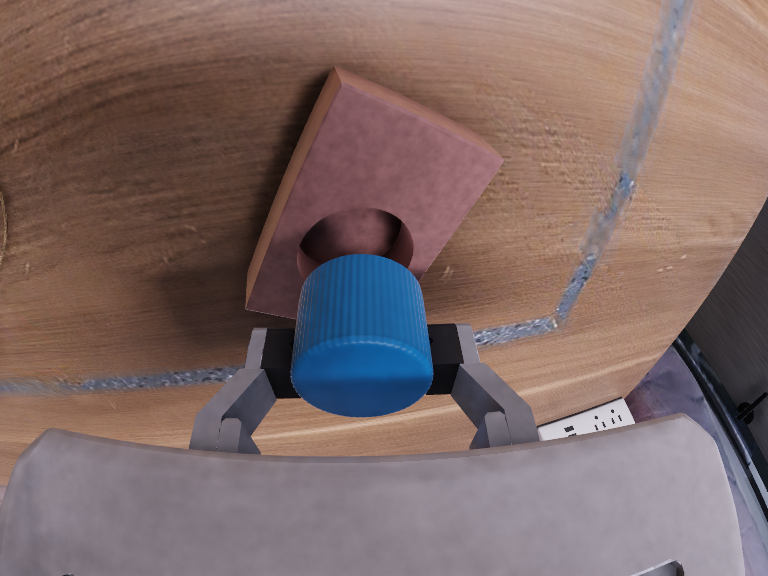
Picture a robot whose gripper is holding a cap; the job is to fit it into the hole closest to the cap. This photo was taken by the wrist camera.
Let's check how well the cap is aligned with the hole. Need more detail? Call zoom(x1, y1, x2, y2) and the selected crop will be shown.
zoom(180, 140, 510, 470)
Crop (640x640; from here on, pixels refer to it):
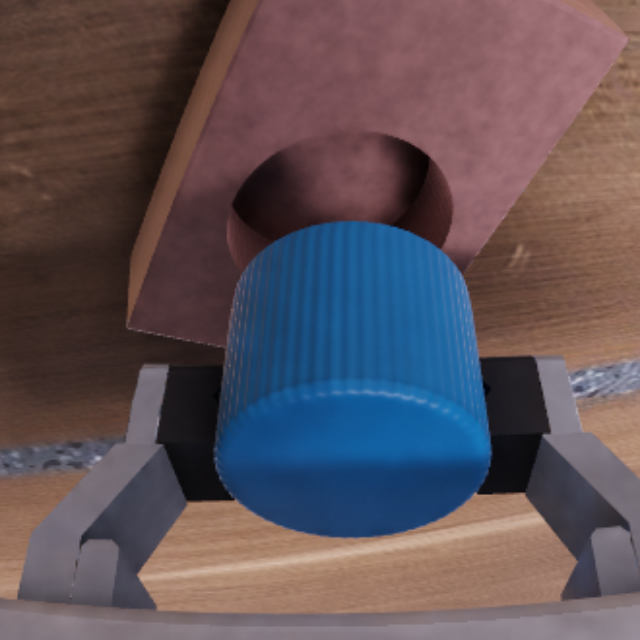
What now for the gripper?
Tilt the cap's back end 9 degrees right and 3 degrees away from the camera, pivoting on its leading end. Move the cap 2.0 mm right and 2.6 mm away from the camera. Then push it straight in.
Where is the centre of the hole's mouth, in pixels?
(341, 227)
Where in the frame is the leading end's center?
(351, 315)
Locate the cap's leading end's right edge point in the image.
(469, 299)
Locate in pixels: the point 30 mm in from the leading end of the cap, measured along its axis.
(352, 457)
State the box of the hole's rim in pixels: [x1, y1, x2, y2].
[226, 130, 453, 308]
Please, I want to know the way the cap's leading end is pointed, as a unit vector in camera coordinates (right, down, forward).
[-0.05, -0.68, 0.73]
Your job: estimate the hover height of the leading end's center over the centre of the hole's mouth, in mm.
26.3 mm
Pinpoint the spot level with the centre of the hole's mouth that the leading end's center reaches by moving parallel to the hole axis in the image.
(329, 220)
